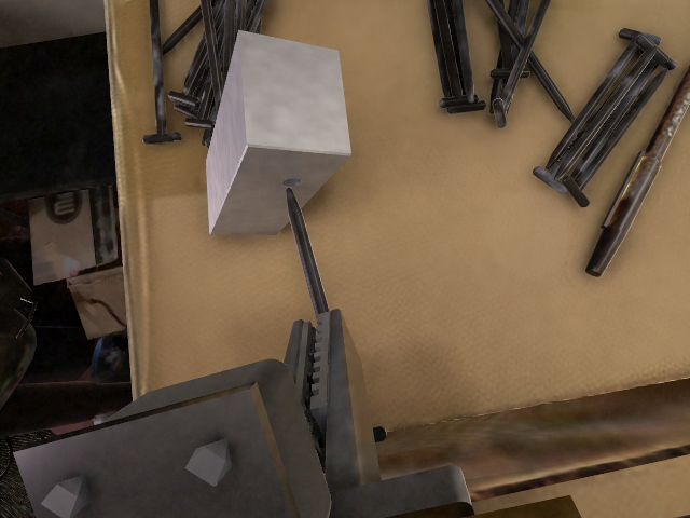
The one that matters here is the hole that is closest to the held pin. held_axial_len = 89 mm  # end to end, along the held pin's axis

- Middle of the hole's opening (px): [292, 182]
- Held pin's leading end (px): [288, 188]
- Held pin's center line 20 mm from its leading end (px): [303, 243]
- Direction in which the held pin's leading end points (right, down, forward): [-0.27, -0.96, 0.10]
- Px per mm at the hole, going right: 2.9
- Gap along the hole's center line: 1.3 mm
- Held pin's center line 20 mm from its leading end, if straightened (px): [293, 244]
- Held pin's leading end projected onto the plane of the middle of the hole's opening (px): [287, 184]

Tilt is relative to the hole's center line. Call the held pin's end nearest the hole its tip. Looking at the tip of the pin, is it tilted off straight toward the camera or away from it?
Toward

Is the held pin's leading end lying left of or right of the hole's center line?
Left

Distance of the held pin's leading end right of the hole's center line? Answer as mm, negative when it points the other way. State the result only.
-1.7

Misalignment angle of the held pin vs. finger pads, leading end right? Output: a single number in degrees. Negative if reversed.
0

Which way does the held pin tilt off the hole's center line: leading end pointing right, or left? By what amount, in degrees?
10 degrees left

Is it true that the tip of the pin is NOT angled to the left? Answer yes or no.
no

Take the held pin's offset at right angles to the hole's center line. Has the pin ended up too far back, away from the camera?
Yes
